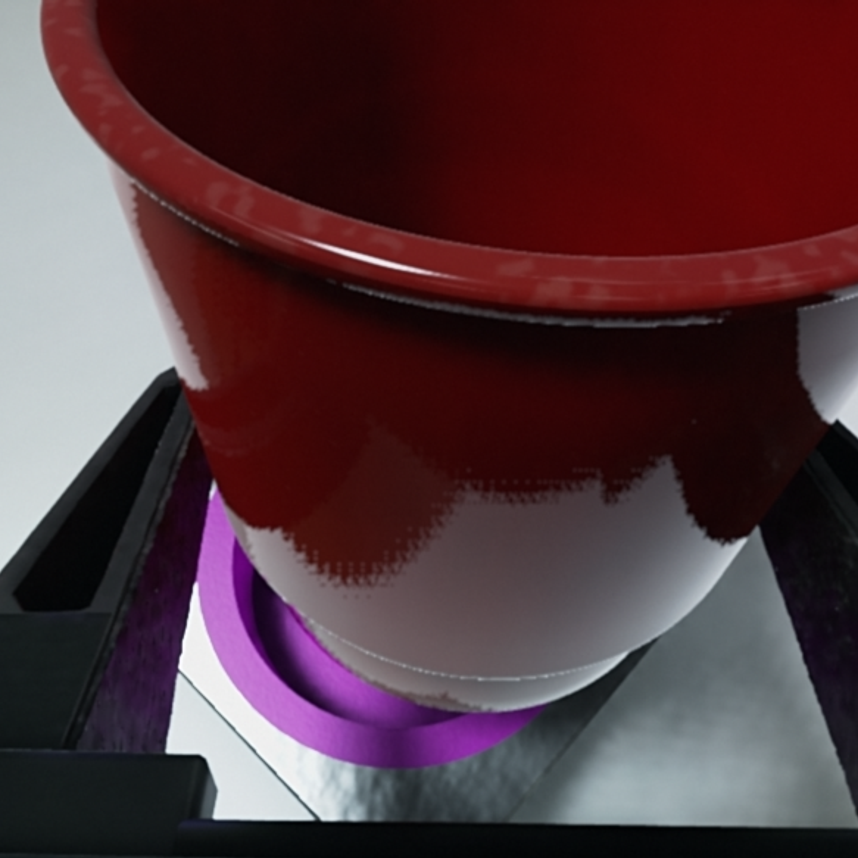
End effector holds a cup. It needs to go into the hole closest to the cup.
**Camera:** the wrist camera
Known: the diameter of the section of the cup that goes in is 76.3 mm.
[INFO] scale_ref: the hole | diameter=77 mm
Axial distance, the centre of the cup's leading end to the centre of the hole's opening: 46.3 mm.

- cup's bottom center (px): (467, 519)
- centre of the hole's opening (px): (399, 553)
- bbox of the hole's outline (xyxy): [232, 404, 565, 728]
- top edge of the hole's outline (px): (400, 404)
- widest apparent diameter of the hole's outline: 334 px
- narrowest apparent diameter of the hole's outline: 322 px
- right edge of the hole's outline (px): (565, 554)
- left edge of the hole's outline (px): (232, 552)
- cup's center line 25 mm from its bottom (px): (480, 430)
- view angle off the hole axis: 16°
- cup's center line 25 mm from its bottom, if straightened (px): (480, 465)
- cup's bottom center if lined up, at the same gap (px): (397, 481)
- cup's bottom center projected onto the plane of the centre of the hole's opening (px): (452, 583)
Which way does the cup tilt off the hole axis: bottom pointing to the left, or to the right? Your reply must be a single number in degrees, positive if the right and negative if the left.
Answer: -1
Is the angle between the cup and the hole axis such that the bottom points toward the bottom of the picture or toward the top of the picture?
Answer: down
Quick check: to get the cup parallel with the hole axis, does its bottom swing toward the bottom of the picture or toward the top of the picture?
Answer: up
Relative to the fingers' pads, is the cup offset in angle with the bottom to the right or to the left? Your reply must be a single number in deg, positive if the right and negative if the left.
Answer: -1
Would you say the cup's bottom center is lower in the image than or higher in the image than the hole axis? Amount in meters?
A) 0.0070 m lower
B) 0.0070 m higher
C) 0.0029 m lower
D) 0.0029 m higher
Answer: A
